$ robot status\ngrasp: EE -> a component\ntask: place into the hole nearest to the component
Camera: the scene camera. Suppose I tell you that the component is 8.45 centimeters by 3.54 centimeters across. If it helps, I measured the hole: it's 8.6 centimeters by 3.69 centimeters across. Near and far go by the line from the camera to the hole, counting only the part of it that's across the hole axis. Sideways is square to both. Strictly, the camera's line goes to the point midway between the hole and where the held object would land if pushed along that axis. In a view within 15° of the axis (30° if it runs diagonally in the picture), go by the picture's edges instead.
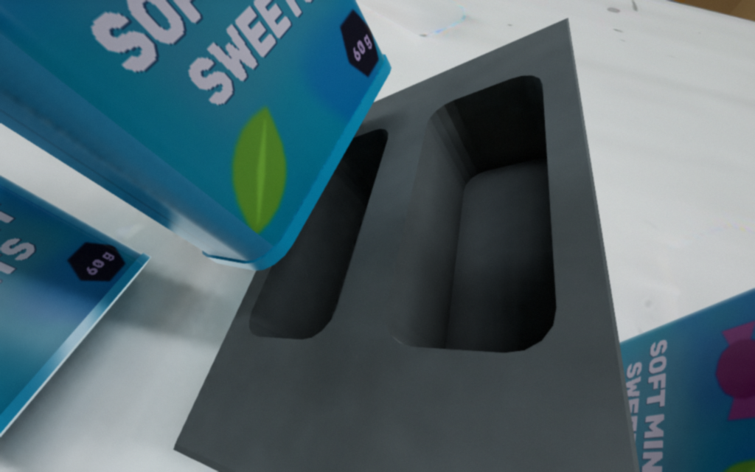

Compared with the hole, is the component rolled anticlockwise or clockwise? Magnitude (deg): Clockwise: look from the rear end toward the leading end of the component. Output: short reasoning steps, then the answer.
Across its leading end, its midline runs from x=234, y=266 to x=358, y=70
Matched to the hole, that would run from x=251, y=267 to x=343, y=76
So it's rolled about 10° clockwise
Final answer: clockwise, 10 degrees
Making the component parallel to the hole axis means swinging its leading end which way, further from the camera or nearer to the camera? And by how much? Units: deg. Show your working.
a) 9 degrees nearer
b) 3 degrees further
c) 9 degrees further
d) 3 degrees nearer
If it were straight, the component would be seen about 68° from end-on
It's seen about 65° from end-on
Its rear end leans 68 - 65 = 3° nearer to the camera, so its leading end points further from the camera
Final answer: d
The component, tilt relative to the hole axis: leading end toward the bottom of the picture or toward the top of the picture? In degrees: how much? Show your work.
Leading end at x=307, y=152
30 mm back along its center line: x=235, y=67
If it were straight, that would be at x=231, y=70
The difference has a component of 4.9 px toward the top of the picture
At about 3.84 px/mm, that's 4.9 / 3.84 = 1.3 mm
Its rear end leans asin(1.3 / 30) = 2° that way, so its leading end points toward the bottom of the picture
Final answer: down, 2 degrees
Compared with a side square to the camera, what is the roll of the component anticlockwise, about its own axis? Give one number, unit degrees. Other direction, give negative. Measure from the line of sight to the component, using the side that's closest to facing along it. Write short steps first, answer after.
Across its leading end, its midline runs from x=234, y=266 to x=358, y=70
Square to the camera, that would run from x=206, y=237 to x=408, y=66
So it's rolled about 35° anticlockwise
Final answer: +35
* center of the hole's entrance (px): x=324, y=218
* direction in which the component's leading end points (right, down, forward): [0.47, 0.56, 0.68]
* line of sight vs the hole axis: 58 degrees
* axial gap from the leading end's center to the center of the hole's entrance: 20.7 mm
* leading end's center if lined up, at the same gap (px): x=282, y=180
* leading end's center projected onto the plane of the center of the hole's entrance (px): x=345, y=193
